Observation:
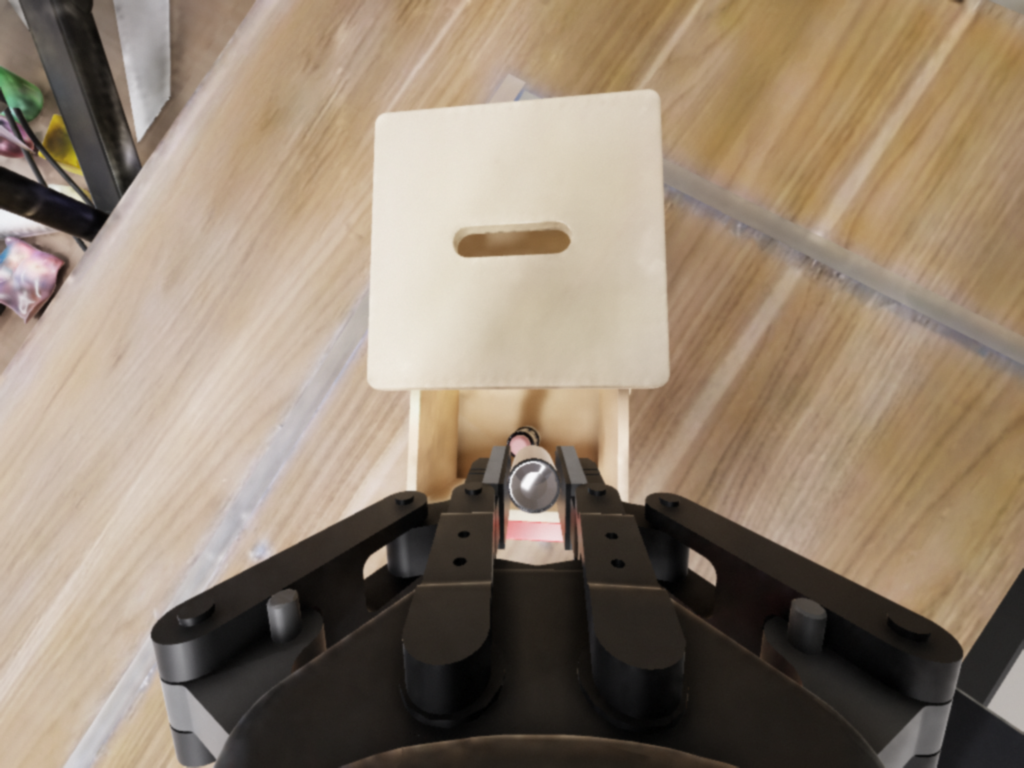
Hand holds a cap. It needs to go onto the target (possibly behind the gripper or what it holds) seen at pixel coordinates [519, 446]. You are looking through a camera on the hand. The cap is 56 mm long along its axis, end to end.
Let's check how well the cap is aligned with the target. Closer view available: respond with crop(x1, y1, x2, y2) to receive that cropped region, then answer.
crop(480, 410, 580, 510)
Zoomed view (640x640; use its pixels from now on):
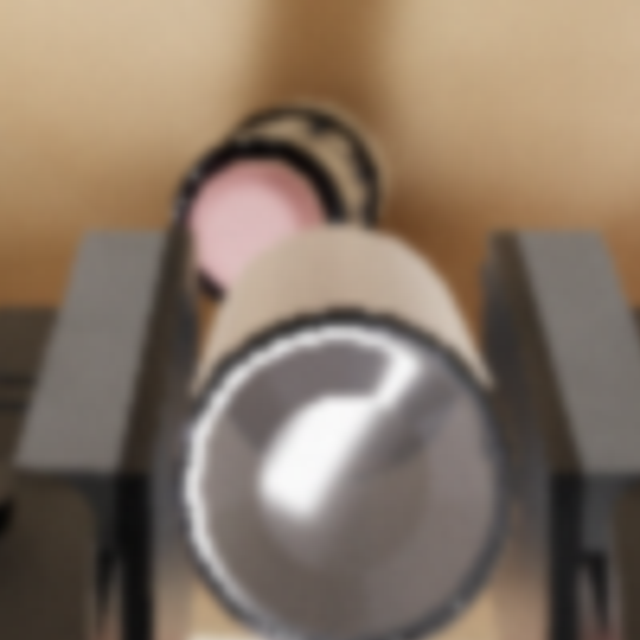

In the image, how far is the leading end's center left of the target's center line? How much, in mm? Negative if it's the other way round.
-9.3

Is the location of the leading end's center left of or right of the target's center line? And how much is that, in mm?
right, 9.3 mm

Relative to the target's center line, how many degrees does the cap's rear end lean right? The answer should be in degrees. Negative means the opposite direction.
3.9

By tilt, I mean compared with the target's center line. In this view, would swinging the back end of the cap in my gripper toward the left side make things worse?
No

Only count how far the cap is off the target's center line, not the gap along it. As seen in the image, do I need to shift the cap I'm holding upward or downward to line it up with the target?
upward
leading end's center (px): (338, 353)
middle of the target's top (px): (251, 231)
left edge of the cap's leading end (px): (212, 352)
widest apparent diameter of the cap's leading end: 256 px
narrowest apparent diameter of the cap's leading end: 250 px
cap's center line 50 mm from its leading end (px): (344, 467)
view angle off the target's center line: 6.7°

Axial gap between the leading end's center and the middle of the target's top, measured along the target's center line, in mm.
Can't tell exactly when looking along the axis: probably 12 to 36 mm. A look from the side would settle it.
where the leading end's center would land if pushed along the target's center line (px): (360, 311)
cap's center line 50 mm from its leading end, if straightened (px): (281, 459)
